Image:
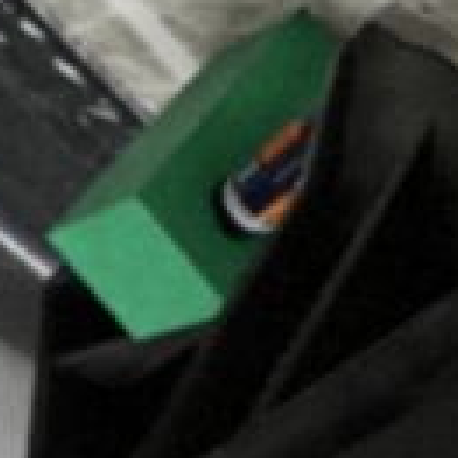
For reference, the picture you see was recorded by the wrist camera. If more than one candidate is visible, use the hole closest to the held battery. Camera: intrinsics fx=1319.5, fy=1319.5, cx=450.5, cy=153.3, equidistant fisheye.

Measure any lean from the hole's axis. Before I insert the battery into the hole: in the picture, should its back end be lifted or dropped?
Dropped
